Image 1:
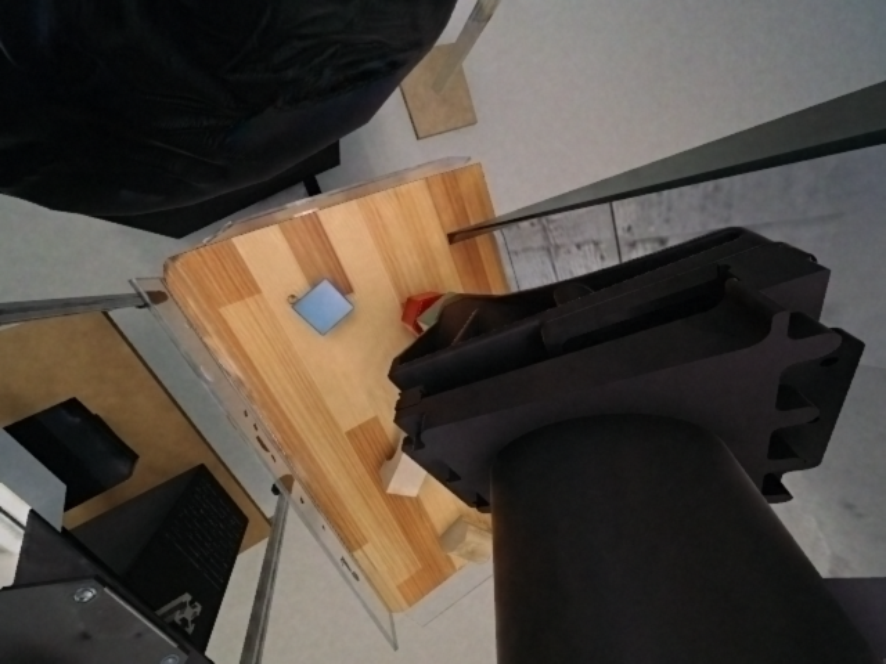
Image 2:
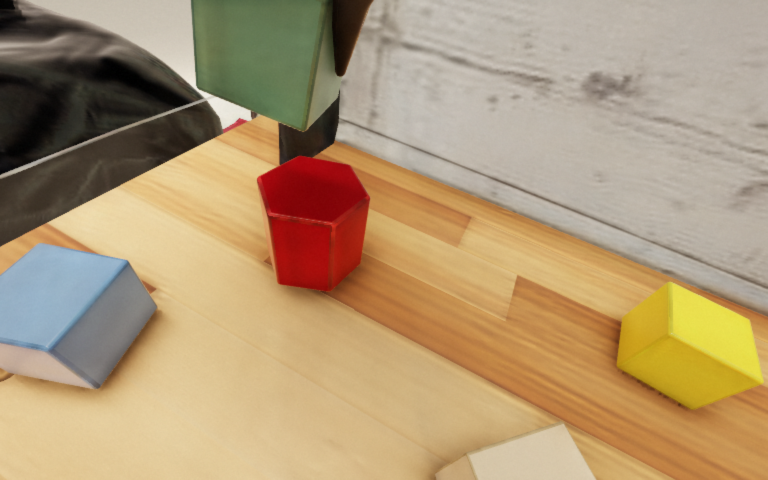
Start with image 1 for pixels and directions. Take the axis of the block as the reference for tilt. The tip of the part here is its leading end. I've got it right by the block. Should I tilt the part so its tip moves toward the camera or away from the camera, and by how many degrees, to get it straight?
Tip away from the camera, 10°
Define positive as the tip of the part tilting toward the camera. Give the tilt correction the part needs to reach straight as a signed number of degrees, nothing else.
-10
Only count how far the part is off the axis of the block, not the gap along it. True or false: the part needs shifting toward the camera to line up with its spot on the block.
False
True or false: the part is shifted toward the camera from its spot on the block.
True
